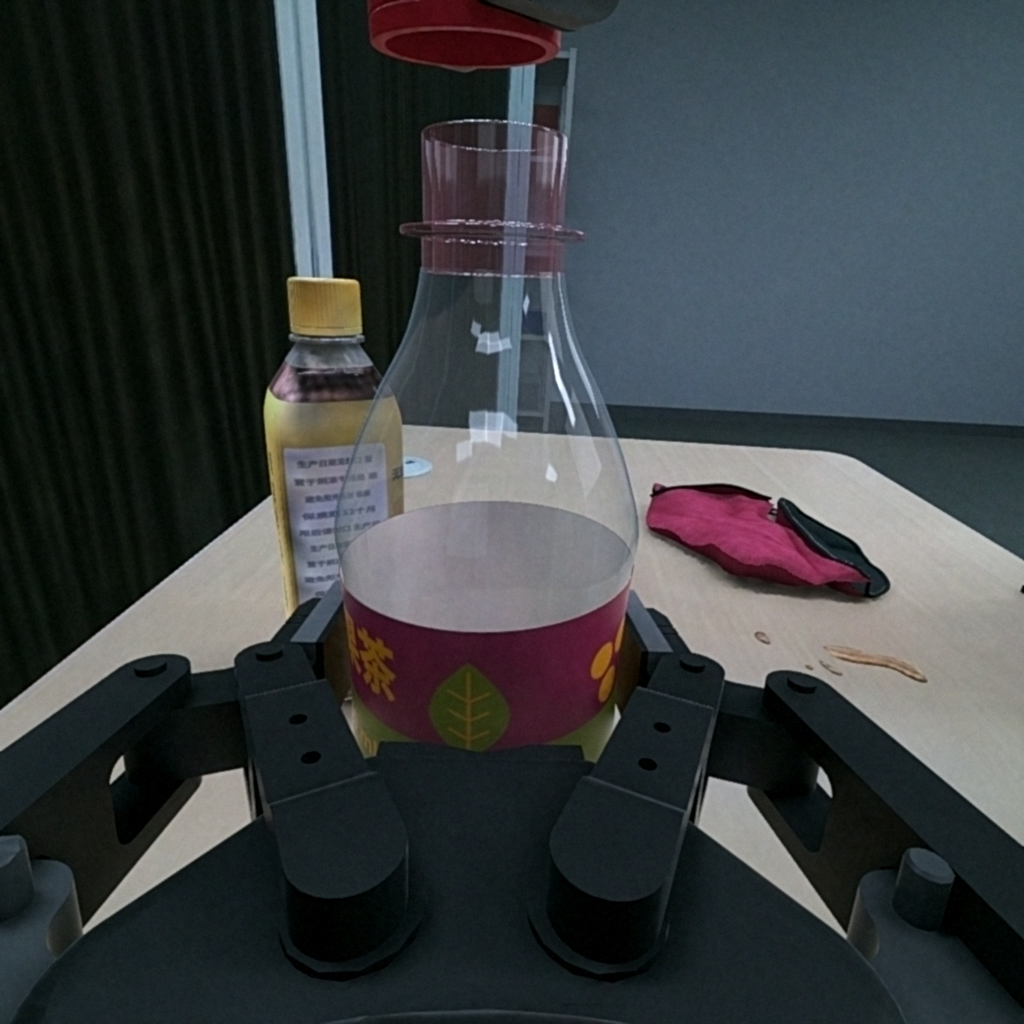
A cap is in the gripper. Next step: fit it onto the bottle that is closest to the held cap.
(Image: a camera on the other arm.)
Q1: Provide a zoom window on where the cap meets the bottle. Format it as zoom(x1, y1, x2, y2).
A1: zoom(270, 0, 680, 410)
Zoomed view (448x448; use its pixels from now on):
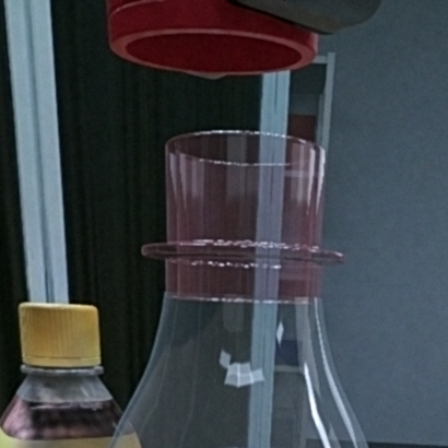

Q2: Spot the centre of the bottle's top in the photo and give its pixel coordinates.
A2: (246, 149)

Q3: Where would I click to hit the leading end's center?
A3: (214, 55)

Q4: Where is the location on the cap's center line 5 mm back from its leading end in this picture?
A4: (214, 10)

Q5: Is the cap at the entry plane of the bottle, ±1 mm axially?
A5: No

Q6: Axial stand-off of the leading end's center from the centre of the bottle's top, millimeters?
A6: 10.8 mm

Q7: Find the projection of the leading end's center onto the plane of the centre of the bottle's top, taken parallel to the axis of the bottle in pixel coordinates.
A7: (213, 143)

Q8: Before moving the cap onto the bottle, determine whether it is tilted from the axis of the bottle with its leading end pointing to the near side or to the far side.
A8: Far side

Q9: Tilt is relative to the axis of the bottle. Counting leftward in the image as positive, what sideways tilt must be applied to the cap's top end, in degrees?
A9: -2°

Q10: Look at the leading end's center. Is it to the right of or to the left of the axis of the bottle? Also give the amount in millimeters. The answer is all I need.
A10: 5.1 mm left

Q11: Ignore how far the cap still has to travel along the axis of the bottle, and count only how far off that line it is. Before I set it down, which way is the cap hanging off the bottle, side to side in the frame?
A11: Left

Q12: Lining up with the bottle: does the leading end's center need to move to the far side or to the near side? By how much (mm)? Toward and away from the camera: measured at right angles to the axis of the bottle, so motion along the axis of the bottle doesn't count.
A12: 2.4 mm to the far side

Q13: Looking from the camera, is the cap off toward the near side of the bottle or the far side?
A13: Near side
